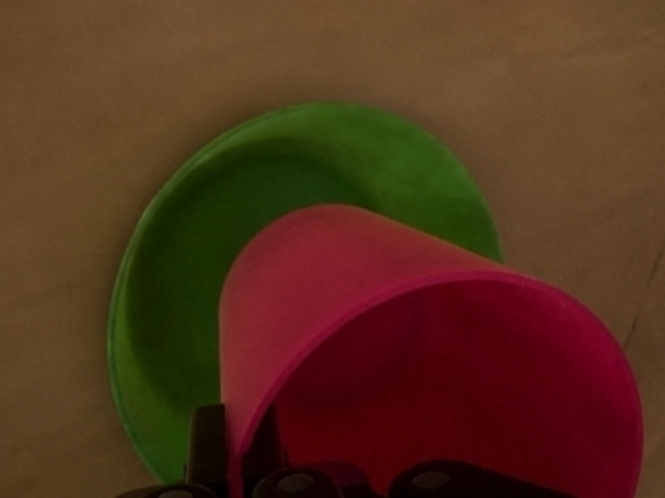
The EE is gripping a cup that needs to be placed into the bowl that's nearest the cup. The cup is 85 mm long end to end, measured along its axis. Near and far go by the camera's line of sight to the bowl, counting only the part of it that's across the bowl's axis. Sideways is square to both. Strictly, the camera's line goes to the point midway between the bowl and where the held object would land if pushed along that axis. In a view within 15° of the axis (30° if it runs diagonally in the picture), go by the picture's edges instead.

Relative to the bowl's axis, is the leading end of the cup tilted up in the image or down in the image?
up

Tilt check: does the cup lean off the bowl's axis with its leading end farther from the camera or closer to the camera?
farther

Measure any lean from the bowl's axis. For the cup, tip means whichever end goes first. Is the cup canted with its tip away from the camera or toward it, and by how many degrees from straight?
Tip away from the camera, 4°

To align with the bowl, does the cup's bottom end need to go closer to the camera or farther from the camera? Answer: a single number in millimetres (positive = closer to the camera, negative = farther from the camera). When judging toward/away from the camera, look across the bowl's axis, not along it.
-7
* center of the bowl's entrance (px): [329, 319]
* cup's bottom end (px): [325, 306]
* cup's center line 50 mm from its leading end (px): [386, 390]
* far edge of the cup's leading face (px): [406, 354]
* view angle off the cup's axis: 26°
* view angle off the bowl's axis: 28°
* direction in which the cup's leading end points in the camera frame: [-0.30, -0.19, 0.93]
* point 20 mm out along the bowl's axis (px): [361, 337]
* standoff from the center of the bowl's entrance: 9 mm
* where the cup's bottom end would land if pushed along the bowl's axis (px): [312, 299]
